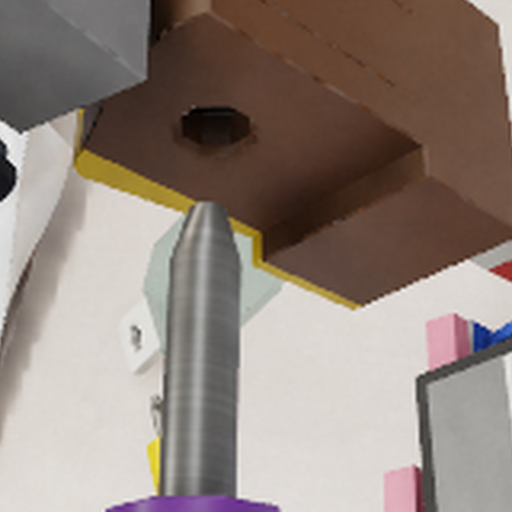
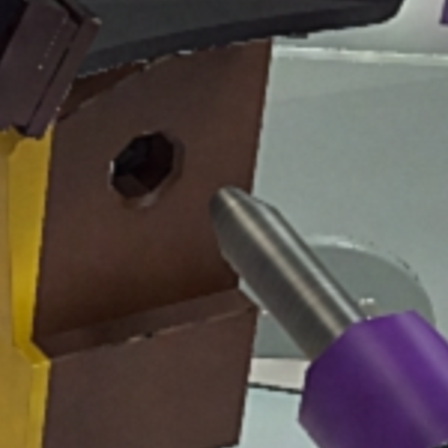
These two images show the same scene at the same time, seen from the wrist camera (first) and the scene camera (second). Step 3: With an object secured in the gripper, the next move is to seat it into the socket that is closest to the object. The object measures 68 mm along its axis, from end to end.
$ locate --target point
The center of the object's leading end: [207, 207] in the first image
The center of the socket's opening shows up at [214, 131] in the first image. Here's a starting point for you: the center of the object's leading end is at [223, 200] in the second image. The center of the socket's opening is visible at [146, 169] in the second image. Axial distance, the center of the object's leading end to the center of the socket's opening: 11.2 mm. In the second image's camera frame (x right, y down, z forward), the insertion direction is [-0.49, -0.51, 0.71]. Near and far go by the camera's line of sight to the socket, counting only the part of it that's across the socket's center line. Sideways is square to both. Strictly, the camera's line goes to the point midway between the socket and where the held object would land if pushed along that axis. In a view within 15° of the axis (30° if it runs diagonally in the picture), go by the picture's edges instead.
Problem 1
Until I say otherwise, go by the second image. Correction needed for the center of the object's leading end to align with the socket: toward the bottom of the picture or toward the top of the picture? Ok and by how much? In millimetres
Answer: 3.0 mm down
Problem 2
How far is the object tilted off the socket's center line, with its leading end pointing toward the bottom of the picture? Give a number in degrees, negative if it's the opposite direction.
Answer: -6
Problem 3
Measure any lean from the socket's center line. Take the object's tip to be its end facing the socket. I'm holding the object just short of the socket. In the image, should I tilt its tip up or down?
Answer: Down
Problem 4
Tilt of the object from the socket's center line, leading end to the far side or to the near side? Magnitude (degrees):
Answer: 1° to the far side
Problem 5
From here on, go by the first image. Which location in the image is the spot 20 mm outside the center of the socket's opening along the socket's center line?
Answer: [212, 300]
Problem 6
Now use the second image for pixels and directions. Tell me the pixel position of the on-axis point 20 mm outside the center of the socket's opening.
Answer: [252, 268]
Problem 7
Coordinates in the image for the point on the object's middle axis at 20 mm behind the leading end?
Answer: [319, 316]
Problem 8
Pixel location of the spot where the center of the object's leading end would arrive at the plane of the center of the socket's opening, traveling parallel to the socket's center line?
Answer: [164, 145]
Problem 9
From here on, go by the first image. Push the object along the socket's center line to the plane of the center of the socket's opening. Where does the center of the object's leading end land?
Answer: [209, 115]
